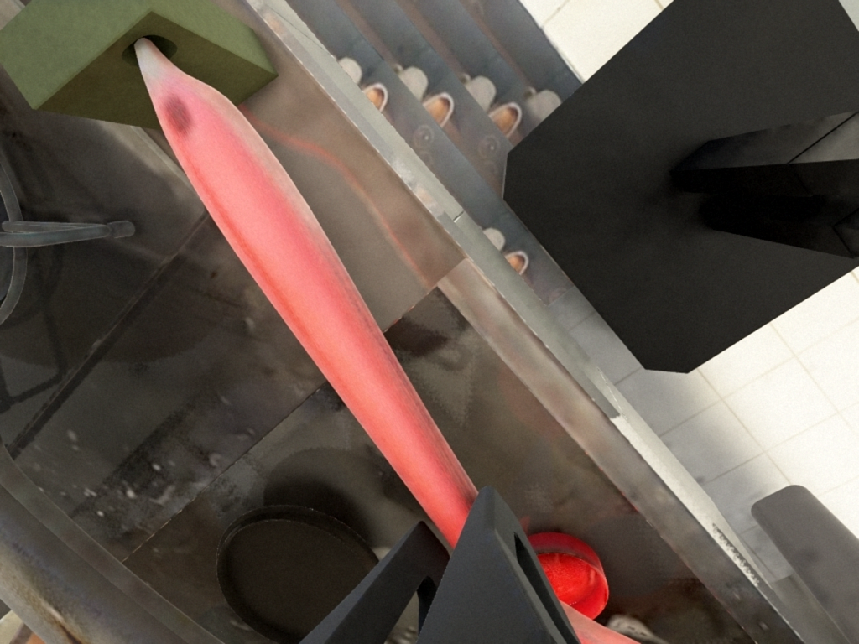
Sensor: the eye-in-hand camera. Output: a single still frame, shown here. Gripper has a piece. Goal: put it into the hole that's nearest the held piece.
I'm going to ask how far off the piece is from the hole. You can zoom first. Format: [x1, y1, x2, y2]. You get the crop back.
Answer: [90, 0, 290, 200]
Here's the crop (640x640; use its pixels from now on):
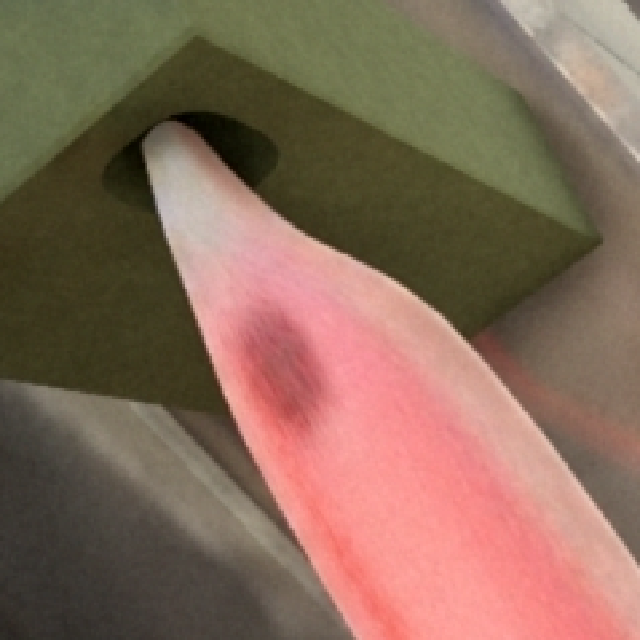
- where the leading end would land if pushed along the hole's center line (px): (161, 129)
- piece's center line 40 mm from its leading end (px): (442, 547)
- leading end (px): (170, 143)
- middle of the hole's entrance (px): (193, 167)
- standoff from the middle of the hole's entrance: 1 mm

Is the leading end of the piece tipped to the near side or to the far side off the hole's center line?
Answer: far side

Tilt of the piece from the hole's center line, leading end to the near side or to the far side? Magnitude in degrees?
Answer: far side, 9°
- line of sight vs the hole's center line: 62°

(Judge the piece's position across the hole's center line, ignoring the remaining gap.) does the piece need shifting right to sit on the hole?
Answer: yes

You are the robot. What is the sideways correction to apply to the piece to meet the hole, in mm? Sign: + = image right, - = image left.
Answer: +1 mm

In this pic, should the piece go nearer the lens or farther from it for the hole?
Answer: Farther

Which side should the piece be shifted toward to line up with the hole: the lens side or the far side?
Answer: the far side
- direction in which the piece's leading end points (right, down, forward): [-0.55, -0.83, -0.06]
